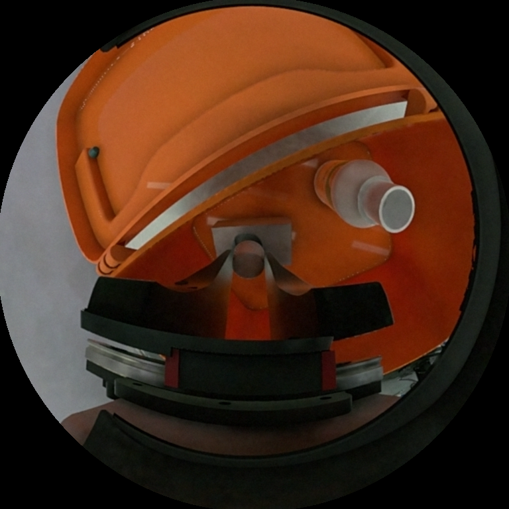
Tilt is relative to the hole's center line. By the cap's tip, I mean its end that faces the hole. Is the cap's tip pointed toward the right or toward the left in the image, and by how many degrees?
Toward the left, 6°
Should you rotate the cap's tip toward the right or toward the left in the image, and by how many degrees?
Toward the right, 6°
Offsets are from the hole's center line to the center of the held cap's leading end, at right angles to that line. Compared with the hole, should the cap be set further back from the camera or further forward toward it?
Further forward
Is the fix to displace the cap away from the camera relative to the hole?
No
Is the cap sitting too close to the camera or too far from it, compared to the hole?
Too far
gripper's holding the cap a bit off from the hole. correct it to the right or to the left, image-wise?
to the left
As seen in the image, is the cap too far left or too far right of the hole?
Too far right
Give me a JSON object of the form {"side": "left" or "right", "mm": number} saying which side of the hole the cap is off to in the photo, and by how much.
{"side": "right", "mm": 3.7}
